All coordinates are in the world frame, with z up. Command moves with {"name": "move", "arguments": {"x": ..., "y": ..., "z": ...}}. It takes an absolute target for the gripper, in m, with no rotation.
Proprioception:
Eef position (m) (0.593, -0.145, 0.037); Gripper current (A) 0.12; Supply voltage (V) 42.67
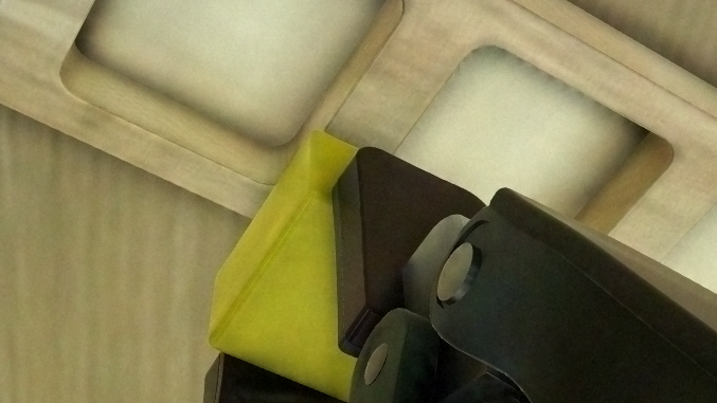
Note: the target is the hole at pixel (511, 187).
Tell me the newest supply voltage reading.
42.67 V
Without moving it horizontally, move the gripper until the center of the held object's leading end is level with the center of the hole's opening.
{"name": "move", "arguments": {"x": 0.593, "y": -0.145, "z": 0.024}}
